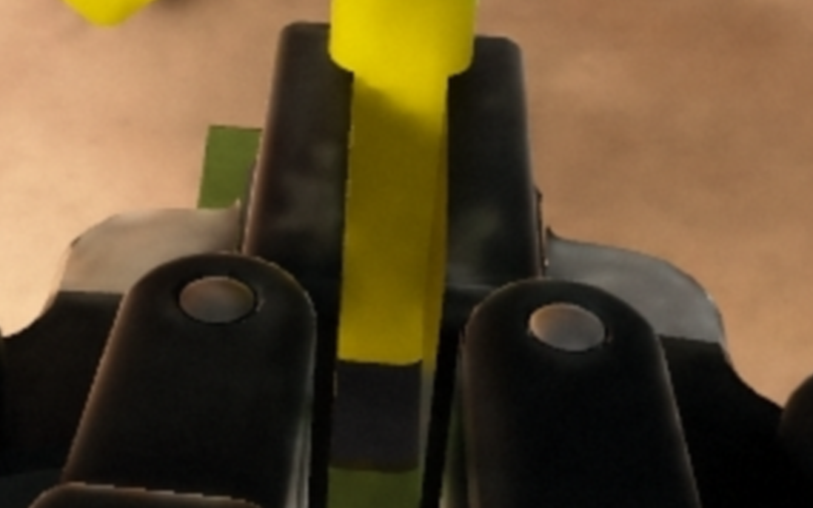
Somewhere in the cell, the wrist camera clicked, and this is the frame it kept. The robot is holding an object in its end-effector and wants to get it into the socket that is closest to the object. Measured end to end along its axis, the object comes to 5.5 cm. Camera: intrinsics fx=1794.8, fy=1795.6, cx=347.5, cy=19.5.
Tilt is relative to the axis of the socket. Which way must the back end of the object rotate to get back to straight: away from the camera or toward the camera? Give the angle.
Toward the camera, 23°

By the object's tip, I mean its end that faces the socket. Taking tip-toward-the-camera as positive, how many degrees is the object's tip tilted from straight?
23 degrees

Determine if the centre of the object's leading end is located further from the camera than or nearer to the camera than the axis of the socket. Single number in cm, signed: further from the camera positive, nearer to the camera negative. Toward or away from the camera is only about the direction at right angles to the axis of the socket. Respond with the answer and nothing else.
0.0

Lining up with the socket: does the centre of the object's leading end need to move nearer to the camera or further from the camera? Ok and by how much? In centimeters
0.0 cm

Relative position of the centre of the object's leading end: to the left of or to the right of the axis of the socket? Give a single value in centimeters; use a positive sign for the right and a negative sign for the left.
0.0

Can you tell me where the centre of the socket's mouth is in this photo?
(368, 404)

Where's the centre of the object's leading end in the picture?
(375, 343)

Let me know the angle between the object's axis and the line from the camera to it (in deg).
49 deg

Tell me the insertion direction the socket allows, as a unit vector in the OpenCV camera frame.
[-0.03, 0.59, 0.80]

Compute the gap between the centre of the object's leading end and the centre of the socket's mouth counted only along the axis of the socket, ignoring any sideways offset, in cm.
1.3 cm

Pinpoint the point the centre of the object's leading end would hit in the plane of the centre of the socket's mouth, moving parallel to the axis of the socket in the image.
(369, 403)

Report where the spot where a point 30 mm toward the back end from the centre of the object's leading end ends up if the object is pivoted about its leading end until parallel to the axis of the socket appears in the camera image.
(392, 166)
